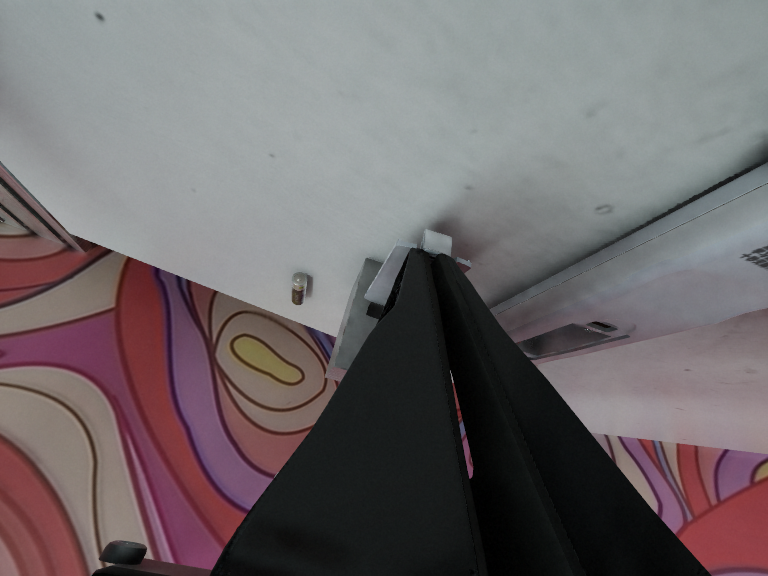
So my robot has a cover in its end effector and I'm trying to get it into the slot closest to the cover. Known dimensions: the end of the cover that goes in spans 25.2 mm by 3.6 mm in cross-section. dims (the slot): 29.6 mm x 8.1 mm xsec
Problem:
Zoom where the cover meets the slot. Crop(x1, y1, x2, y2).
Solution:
crop(310, 220, 500, 410)
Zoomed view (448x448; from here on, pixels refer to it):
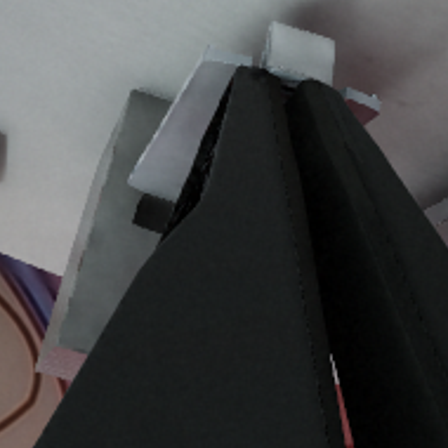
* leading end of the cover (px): (182, 199)
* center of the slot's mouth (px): (199, 228)
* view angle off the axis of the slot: 24.3 degrees
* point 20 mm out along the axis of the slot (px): (230, 199)
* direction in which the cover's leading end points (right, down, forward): [-0.23, 0.31, 0.92]
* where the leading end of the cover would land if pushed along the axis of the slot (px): (174, 208)
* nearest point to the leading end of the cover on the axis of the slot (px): (208, 220)
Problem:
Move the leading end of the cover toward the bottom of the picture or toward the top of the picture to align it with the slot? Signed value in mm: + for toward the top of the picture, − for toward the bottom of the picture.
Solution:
-4.2
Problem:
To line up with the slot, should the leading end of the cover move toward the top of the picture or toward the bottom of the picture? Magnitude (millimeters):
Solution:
4.2 mm down
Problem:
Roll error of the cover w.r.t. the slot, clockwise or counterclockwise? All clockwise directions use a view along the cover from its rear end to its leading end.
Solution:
counterclockwise
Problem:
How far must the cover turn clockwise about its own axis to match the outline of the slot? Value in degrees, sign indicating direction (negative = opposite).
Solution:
2.5
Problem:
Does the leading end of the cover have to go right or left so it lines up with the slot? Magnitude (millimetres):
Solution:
5.7 mm right
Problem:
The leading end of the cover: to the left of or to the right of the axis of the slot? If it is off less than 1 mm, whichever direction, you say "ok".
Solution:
left
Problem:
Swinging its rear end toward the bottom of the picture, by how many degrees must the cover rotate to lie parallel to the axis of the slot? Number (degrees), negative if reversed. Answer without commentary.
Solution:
-3.9
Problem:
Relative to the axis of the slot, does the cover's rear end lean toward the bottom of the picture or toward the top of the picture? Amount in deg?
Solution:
3.9 degrees down
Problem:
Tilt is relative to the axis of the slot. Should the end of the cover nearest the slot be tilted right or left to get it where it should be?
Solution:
left
